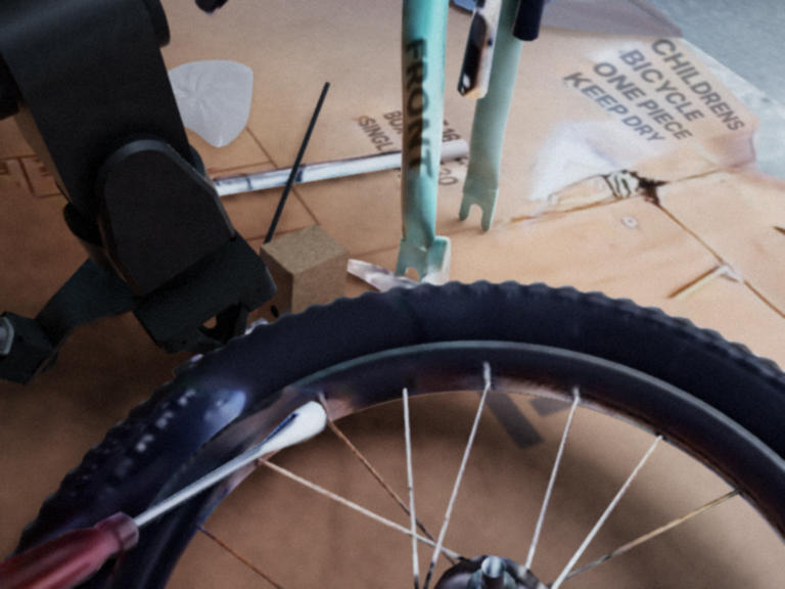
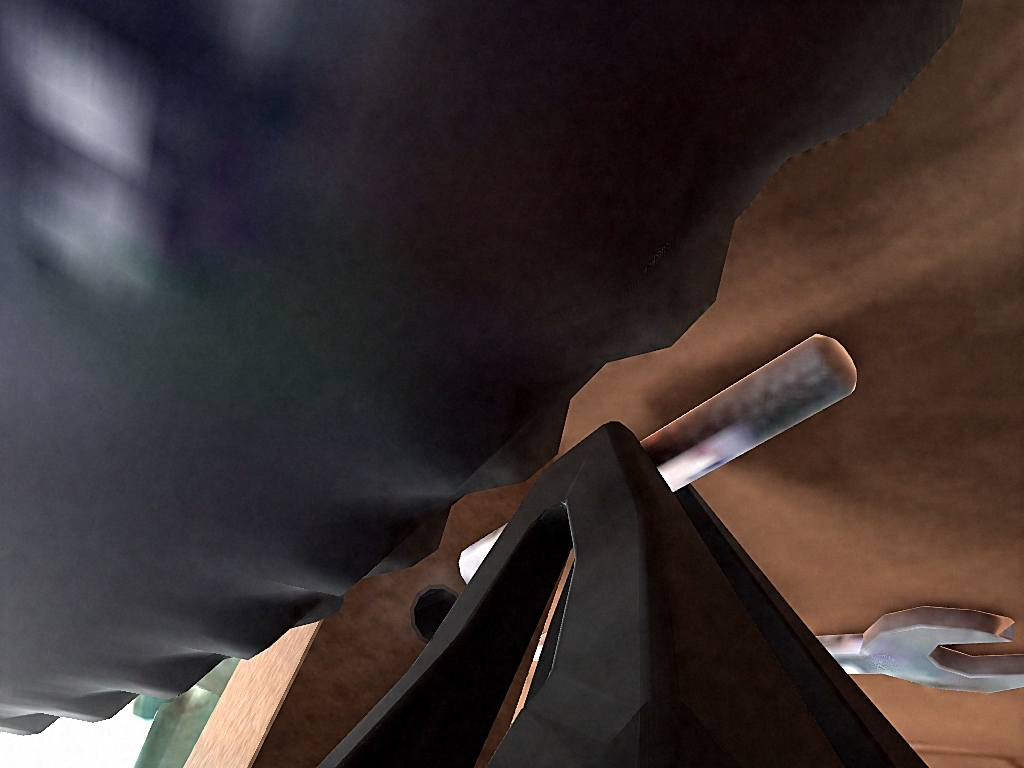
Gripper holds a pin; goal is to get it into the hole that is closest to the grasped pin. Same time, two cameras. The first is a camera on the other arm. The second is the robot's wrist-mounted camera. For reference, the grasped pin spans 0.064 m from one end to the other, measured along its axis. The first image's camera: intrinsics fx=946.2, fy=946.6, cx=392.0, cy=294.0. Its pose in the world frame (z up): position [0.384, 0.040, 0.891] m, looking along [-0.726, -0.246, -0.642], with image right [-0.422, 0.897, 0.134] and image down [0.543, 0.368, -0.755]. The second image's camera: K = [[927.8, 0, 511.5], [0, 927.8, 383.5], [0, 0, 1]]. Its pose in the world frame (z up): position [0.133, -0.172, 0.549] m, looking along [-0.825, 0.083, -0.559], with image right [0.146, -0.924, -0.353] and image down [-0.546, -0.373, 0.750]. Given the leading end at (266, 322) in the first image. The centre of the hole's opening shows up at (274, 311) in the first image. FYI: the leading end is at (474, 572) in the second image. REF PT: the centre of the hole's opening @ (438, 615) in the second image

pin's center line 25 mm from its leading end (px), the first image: (231, 342)
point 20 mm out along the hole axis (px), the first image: (247, 323)
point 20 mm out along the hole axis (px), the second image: (504, 591)
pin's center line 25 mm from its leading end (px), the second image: (590, 504)
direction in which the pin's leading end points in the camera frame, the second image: [-0.64, 0.48, 0.61]
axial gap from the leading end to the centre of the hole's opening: 5.5 mm
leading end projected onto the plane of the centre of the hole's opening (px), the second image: (458, 579)
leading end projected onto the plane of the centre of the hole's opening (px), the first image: (273, 318)
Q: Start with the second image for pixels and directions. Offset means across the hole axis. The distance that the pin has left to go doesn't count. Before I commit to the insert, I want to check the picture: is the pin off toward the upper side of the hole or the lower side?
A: It's off toward the upper side in the picture.
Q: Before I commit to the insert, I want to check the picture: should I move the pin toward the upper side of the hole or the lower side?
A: Move it toward the lower side in the picture.
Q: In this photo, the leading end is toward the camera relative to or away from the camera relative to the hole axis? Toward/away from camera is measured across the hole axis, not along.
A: away
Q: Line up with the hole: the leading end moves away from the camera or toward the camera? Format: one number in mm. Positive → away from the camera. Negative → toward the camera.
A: -5.2
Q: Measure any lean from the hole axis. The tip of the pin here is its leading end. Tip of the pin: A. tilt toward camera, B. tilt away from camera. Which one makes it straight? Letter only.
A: B
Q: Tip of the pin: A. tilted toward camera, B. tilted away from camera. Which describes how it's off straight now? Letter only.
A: A
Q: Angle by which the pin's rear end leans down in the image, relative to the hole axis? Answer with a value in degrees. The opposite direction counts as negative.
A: -5.3
